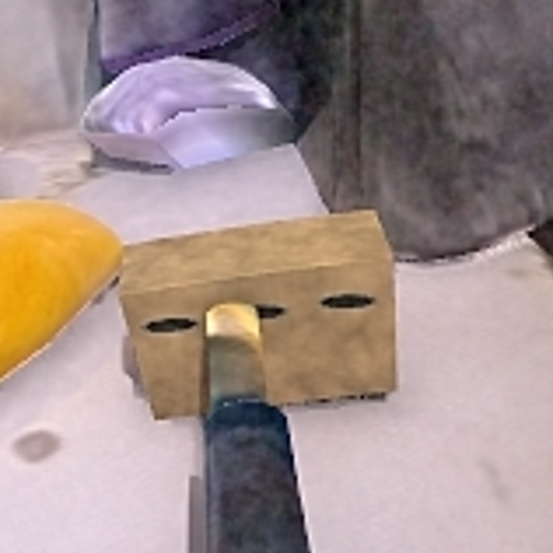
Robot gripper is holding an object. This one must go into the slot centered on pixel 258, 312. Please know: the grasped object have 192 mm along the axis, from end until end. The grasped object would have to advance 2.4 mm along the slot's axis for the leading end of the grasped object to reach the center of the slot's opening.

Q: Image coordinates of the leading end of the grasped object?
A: [231, 304]
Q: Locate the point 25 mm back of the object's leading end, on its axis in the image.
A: [236, 355]
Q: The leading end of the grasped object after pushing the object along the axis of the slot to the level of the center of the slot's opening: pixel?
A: [230, 299]
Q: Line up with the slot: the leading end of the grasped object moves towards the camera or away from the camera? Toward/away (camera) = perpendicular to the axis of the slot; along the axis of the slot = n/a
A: Away
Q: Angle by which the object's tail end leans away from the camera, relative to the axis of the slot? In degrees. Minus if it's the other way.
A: -3
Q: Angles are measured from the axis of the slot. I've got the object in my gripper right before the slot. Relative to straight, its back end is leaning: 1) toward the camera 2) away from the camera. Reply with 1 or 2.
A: 1
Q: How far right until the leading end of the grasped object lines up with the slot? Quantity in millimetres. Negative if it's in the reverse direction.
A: 7.1
